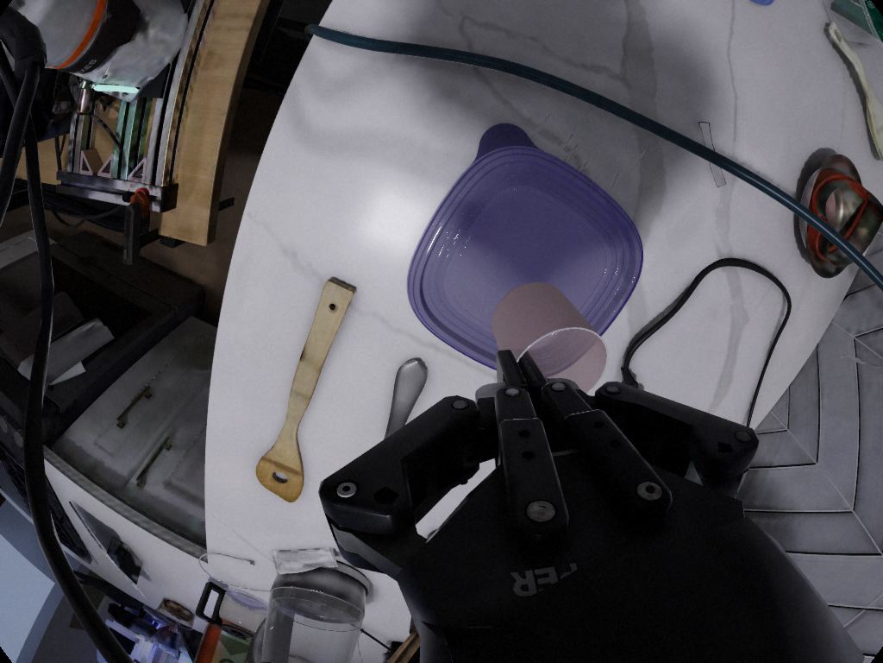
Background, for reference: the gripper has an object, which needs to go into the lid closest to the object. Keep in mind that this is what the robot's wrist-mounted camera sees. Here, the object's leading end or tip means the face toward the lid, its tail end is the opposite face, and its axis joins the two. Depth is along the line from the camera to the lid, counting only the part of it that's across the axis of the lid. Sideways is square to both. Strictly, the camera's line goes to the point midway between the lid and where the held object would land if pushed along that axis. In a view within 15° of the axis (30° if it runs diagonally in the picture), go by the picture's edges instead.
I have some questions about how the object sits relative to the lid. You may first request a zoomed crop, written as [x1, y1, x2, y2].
[250, 0, 740, 490]
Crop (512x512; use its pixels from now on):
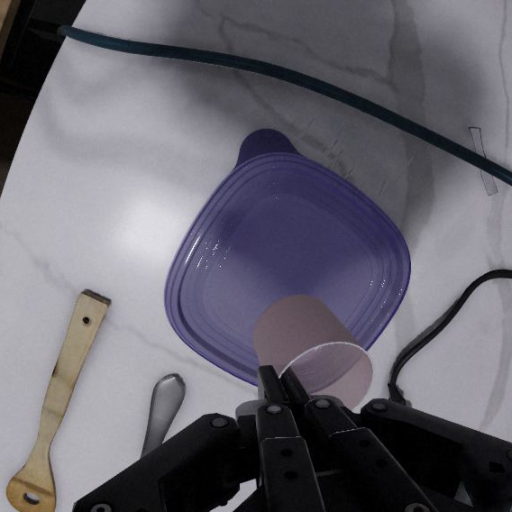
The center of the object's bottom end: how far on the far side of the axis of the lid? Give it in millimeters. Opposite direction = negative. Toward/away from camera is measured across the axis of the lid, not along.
-14
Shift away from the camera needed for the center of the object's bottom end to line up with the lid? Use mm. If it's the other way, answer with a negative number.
14
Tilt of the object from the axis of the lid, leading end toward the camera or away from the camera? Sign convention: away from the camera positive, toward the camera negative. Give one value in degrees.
-10
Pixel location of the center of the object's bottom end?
(292, 330)
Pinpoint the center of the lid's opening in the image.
(295, 289)
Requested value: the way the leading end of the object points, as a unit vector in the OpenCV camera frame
[-0.11, -0.55, 0.83]
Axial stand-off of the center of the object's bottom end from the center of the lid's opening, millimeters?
78 mm
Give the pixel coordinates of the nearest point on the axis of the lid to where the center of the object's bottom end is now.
(326, 336)
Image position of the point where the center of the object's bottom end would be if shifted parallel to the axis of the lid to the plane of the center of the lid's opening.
(269, 284)
